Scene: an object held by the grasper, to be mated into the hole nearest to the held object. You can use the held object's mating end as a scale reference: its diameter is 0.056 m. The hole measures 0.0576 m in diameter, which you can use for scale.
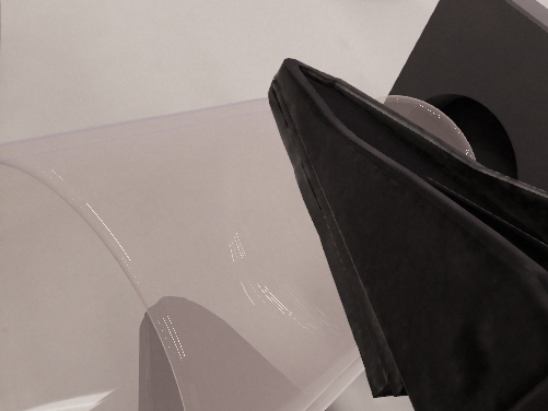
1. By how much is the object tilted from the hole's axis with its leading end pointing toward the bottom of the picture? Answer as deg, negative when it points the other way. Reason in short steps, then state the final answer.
Leading end at (403, 178)
50 mm back along its center line: (308, 228)
If it were straight, that would be at (276, 197)
The difference has a component of 34.8 px toward the bottom of the picture
At about 3.91 px/mm, that's 34.8 / 3.91 = 8.9 mm
Its back end leans asin(8.9 / 50) = 10° that way, so its leading end points toward the top of the picture
Answer: -10
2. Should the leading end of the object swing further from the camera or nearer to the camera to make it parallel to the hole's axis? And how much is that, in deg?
Nearer, 11°
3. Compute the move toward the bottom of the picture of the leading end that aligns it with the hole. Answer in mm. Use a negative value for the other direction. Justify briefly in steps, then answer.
Leading end at (403, 178), hole at (448, 172)
Gap along the axis ≈ 25.7 mm
Pushed straight in, it lands at (449, 171)
Its miss has a component of 0.2 px toward the top of the picture
Scale that way ≈ 2.71 px/mm
Offset = 0.2 / 2.71 = 0.1 mm
Answer: 0.1
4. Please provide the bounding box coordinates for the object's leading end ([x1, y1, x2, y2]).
[334, 95, 482, 257]
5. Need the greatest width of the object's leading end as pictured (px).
167 px
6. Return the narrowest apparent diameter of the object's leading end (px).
141 px
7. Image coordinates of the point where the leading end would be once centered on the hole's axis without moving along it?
(402, 179)
